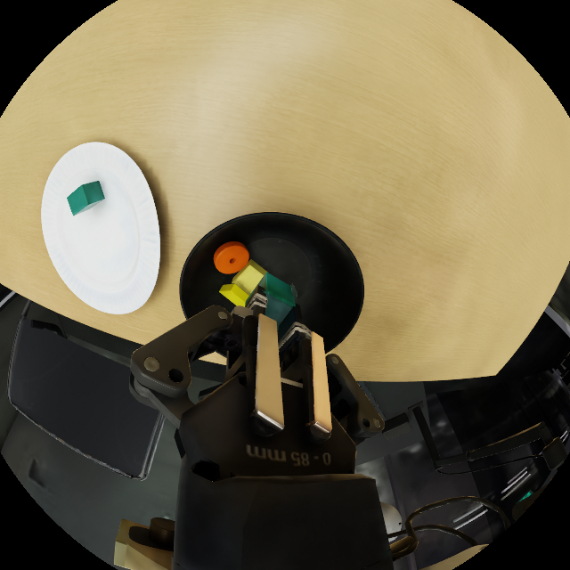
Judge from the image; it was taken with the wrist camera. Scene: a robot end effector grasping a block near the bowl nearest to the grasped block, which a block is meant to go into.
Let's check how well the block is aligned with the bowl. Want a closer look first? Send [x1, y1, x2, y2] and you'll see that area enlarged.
[90, 70, 400, 380]
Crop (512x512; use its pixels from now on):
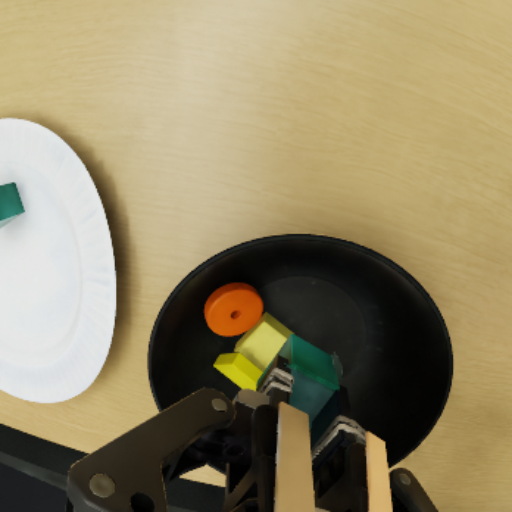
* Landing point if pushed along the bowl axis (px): (295, 365)
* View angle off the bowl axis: 37°
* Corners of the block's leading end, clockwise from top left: (292, 330), (336, 355), (298, 402), (256, 381)
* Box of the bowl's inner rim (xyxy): [152, 240, 448, 490]
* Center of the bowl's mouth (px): (300, 393)
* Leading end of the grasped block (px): (295, 368)
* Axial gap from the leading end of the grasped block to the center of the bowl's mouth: 3 mm
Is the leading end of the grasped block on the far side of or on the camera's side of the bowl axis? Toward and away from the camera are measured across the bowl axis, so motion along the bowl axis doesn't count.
Camera's side
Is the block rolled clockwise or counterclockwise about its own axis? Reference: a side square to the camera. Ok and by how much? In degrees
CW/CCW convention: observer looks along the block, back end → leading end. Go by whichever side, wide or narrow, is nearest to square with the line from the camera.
35° clockwise
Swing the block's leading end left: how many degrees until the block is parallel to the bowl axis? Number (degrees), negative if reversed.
-2
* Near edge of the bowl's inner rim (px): (305, 240)
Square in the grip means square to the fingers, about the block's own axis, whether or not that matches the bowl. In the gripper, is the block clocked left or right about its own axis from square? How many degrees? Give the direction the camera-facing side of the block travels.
3° right
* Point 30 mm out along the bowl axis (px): (300, 431)
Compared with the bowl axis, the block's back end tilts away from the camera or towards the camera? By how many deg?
1° towards
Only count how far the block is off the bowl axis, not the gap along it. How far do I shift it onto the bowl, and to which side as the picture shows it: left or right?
3 mm to the right
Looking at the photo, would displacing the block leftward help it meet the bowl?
No
